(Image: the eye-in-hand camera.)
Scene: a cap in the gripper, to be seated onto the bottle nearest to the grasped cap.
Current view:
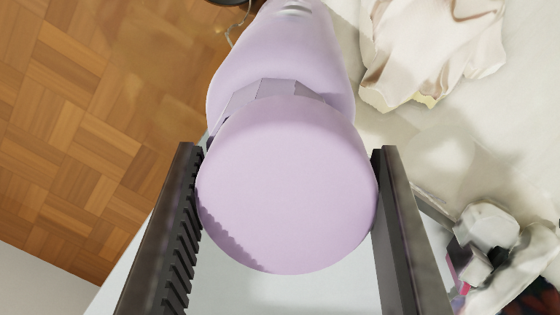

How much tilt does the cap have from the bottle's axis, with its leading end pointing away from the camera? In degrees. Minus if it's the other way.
2
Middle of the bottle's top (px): [272, 162]
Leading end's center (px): [287, 168]
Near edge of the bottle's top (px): [279, 98]
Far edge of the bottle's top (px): [266, 215]
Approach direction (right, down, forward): [0.06, -0.50, 0.86]
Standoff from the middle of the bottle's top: 3.2 mm
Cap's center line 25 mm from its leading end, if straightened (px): [283, 211]
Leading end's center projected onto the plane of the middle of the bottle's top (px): [288, 163]
